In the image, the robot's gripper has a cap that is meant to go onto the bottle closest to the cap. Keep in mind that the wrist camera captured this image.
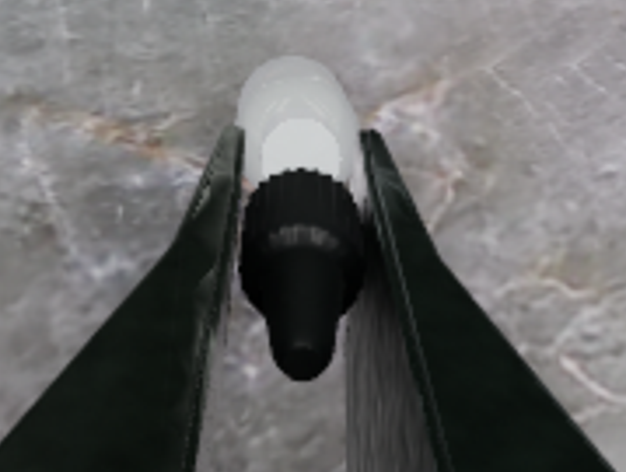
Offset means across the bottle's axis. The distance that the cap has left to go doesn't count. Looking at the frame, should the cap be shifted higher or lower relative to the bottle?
Higher
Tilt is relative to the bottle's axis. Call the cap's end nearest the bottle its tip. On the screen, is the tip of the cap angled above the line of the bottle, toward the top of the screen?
Yes
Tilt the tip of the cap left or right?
Left
